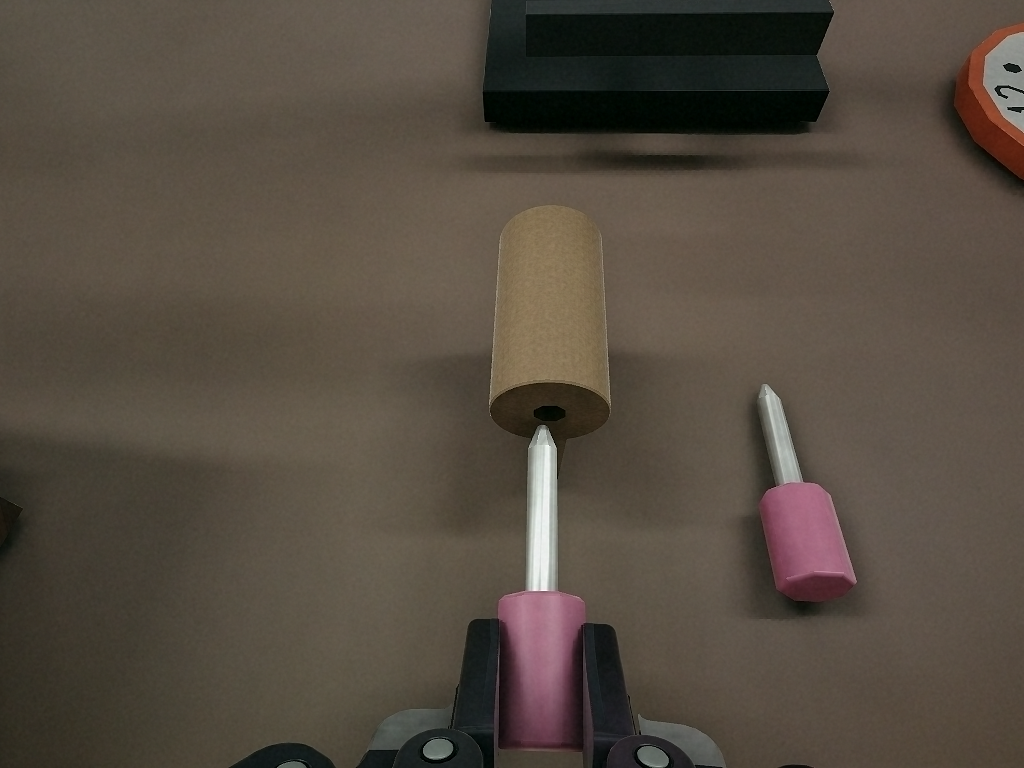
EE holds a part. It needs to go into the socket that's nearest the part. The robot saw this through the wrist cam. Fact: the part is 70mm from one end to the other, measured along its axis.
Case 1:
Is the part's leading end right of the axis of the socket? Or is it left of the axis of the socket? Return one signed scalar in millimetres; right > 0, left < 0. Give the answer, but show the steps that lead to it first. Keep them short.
Leading end at (542, 426), socket at (549, 413)
Gap along the axis ≈ 2.4 mm
Pushed straight in, it lands at (542, 417)
Its miss has a component of 6.9 px left
Scale that way ≈ 3.98 px/mm
Offset = 6.9 / 3.98 = 1.7 mm
=> -1.7
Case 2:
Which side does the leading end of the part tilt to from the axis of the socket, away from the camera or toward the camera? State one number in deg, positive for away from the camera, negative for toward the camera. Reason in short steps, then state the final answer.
If it were straight, the part would be seen about 62° from end-on
It's seen about 62° from end-on
Its rear end leans 62 - 62 = 0°
=> 0
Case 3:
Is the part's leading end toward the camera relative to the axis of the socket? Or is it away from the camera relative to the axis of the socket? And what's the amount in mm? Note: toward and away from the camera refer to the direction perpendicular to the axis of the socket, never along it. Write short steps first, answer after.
Leading end at (542, 426), socket at (549, 413)
Gap along the axis ≈ 2.4 mm
Pushed straight in, it lands at (542, 417)
Its miss has a component of 4.2 px away from the camera
Scale that way ≈ 1.9 px/mm
Offset = 4.2 / 1.9 = 2.2 mm
=> 2.2 mm away
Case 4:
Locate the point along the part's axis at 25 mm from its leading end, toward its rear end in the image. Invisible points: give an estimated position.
(542, 522)
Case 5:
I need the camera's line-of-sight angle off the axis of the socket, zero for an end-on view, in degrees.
61
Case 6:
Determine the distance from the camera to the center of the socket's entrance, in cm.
15.5 cm
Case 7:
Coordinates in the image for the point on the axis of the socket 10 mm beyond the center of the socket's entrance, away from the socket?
(549, 449)
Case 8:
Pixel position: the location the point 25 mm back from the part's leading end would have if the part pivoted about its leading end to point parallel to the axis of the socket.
(541, 522)
